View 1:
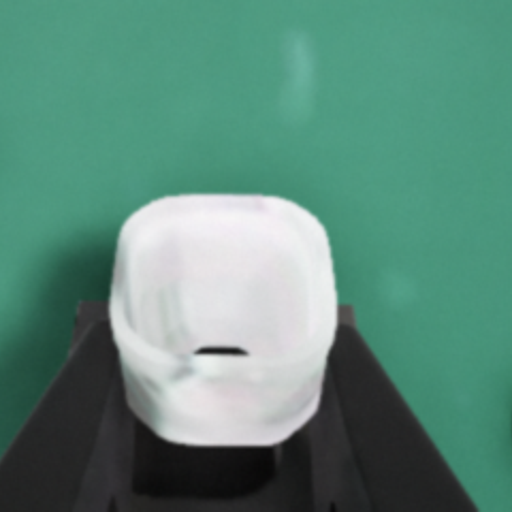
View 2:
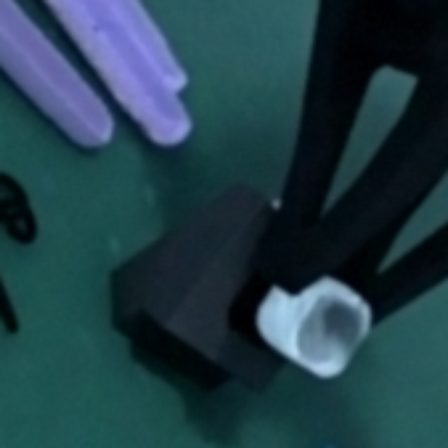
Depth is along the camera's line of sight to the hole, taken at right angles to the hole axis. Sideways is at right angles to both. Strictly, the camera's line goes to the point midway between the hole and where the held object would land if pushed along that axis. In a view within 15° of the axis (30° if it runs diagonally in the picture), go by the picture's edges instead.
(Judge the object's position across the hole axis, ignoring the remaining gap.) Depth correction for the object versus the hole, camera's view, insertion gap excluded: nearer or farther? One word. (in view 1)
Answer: farther
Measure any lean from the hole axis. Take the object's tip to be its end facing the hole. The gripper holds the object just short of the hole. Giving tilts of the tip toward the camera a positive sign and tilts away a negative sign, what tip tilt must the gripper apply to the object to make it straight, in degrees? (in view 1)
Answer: +7.6°
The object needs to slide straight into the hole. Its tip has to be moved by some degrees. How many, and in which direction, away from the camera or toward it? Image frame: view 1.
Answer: 7.6 degrees, toward the camera.
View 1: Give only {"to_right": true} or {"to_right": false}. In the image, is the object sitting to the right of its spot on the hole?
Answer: {"to_right": true}
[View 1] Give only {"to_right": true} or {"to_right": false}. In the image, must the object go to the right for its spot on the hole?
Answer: {"to_right": false}
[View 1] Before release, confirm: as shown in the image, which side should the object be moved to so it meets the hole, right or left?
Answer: Left
